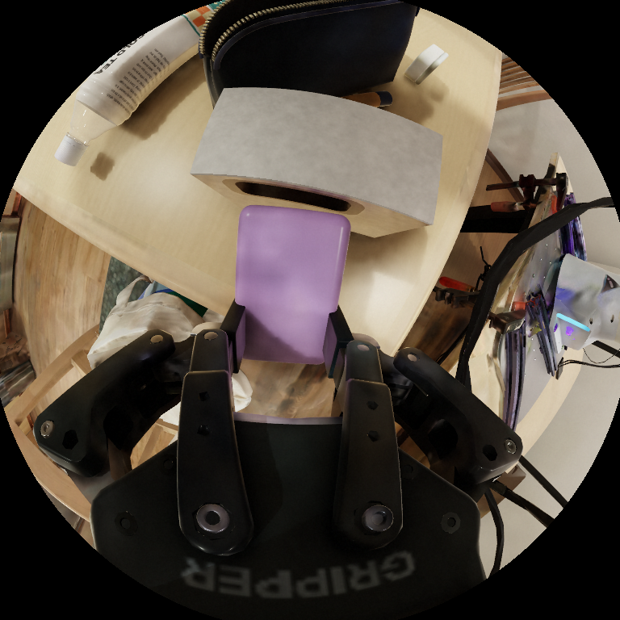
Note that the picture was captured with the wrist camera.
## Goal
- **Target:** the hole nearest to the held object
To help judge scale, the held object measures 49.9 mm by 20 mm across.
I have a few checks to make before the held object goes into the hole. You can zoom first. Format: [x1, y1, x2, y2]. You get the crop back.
[140, 160, 480, 500]
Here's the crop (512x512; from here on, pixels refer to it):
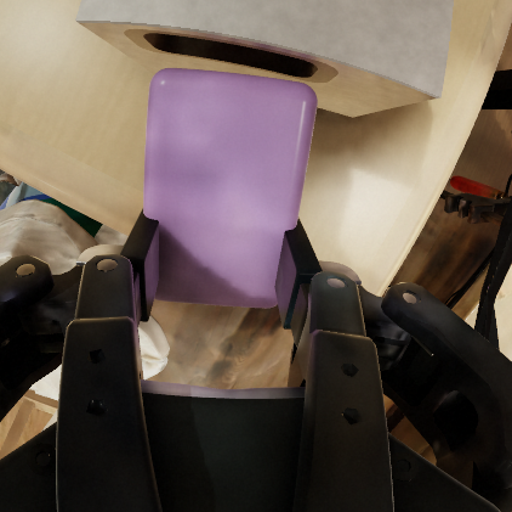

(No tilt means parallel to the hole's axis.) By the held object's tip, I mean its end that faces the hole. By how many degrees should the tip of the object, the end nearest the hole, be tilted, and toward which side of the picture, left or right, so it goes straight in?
6° to the right

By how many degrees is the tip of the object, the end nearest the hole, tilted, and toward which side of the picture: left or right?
6° to the left

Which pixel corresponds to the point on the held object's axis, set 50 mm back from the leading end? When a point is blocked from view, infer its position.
(219, 227)

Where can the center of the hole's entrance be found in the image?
(230, 54)

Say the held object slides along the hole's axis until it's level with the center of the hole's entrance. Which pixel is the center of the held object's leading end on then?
(240, 56)

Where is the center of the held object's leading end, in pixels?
(236, 73)

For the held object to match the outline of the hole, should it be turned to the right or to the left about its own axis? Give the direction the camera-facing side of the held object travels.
left

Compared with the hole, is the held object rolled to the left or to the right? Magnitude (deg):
right, 6 degrees

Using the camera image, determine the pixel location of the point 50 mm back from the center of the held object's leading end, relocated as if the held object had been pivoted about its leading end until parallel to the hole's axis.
(202, 232)

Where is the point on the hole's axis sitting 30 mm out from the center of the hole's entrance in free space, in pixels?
(208, 149)

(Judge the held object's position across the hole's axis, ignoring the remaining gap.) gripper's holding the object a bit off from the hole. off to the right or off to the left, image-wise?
to the right

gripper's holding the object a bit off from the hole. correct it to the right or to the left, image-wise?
to the left

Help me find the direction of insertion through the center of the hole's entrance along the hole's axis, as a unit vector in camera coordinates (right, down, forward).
[0.22, -0.95, -0.23]

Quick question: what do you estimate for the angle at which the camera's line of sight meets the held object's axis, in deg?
87 degrees

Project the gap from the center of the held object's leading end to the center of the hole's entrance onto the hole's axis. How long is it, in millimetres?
6 mm

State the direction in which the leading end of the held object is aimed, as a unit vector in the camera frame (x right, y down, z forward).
[0.13, -0.92, -0.38]

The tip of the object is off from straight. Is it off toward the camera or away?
toward

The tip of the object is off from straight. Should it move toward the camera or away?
away

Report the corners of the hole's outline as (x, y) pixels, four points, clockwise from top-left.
(137, 31), (322, 64), (308, 80), (157, 51)
